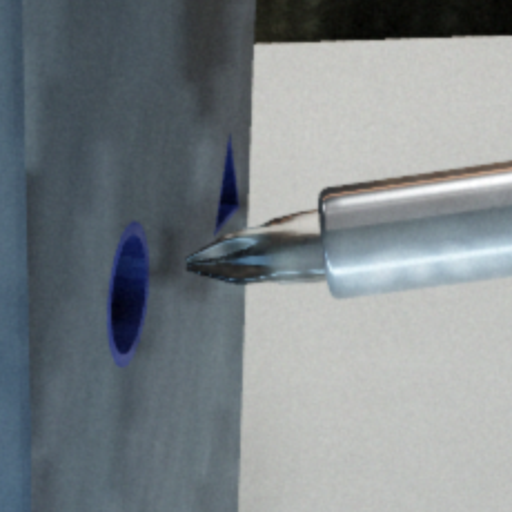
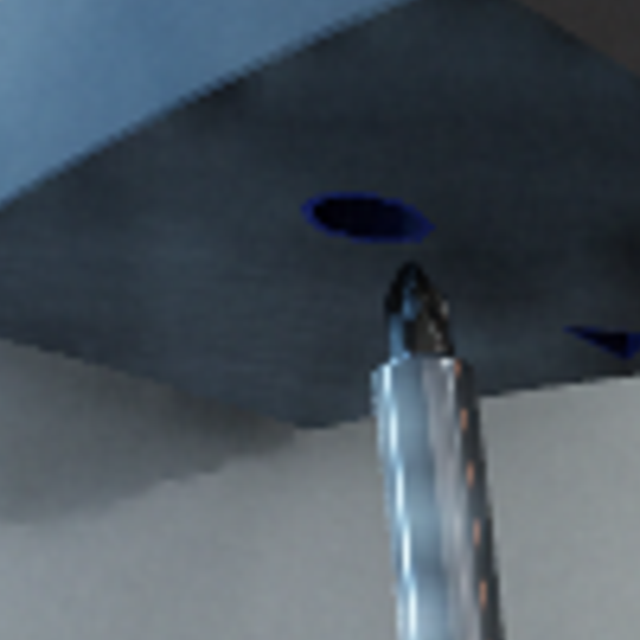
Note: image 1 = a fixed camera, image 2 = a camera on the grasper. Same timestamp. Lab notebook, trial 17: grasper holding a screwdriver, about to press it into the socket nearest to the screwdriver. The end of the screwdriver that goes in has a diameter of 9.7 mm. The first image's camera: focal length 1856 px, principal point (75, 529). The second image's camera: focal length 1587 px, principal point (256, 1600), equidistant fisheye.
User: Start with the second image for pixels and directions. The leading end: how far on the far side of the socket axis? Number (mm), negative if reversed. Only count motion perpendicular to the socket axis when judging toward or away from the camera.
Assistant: 1
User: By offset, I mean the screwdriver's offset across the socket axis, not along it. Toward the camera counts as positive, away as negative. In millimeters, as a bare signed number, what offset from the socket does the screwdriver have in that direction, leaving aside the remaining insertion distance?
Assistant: -1
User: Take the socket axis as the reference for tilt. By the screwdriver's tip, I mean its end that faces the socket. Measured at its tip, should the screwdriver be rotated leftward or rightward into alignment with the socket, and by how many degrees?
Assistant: Rightward, 14°
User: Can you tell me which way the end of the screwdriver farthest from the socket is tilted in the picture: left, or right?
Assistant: Right
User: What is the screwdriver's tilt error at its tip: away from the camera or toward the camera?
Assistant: The tip is off by 3° away from the camera.
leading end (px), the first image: (186, 264)
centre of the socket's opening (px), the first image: (129, 294)
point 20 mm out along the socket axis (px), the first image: (358, 316)
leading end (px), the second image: (410, 263)
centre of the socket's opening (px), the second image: (367, 218)
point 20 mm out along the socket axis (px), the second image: (336, 393)
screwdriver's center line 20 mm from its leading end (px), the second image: (431, 439)
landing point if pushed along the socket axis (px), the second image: (415, 232)
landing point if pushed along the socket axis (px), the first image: (144, 260)
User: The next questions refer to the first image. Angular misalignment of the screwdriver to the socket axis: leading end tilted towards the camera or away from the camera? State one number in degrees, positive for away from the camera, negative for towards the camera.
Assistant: -5
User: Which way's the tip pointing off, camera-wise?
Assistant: Toward the camera.
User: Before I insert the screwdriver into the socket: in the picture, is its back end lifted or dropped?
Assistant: Lifted
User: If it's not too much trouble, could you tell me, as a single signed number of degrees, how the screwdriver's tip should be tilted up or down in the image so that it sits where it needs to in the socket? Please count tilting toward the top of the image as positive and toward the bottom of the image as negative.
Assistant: +13°
